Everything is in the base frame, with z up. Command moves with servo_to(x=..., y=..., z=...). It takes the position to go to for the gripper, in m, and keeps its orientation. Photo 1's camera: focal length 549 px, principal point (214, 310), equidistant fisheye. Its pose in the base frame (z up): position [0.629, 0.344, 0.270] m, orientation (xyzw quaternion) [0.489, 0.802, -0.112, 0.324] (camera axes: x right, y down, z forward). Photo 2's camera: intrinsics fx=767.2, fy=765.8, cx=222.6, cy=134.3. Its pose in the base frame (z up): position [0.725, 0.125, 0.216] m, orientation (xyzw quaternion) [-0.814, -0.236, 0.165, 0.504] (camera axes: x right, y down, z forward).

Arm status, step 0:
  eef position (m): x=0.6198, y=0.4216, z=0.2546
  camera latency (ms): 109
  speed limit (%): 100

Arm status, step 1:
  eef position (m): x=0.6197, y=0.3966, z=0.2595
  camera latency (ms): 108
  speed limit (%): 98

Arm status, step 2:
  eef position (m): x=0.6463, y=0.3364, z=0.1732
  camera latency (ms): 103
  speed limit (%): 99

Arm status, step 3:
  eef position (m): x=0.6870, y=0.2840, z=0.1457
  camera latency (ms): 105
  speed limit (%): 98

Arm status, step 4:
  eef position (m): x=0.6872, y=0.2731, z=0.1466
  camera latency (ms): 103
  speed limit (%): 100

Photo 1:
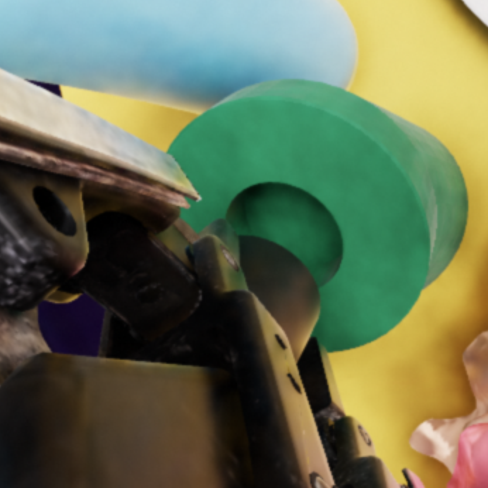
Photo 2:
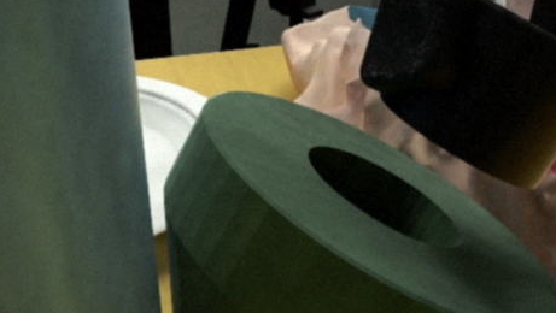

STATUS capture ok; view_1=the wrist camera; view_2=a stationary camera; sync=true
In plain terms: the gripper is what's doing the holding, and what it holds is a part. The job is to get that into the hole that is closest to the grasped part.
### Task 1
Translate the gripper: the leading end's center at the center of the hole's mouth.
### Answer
servo_to(x=0.6746, y=0.2667, z=0.1326)
